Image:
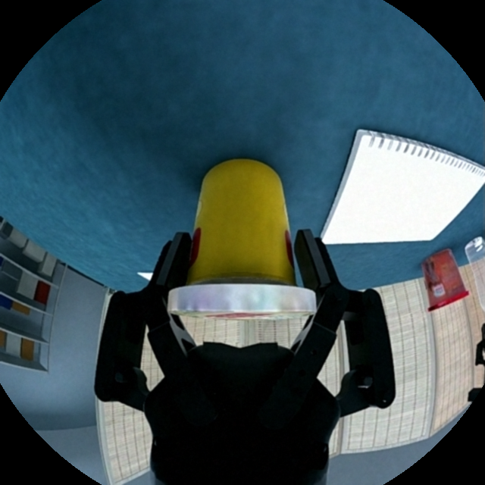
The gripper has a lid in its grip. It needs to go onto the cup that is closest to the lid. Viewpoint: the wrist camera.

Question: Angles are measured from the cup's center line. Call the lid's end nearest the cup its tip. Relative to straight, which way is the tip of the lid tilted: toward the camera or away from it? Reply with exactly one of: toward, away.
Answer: toward
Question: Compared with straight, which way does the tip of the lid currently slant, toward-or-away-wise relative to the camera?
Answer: Toward the camera
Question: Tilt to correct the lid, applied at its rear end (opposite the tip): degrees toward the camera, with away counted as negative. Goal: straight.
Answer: 5°
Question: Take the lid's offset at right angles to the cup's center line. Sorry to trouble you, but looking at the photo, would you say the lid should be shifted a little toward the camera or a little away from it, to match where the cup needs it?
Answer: away
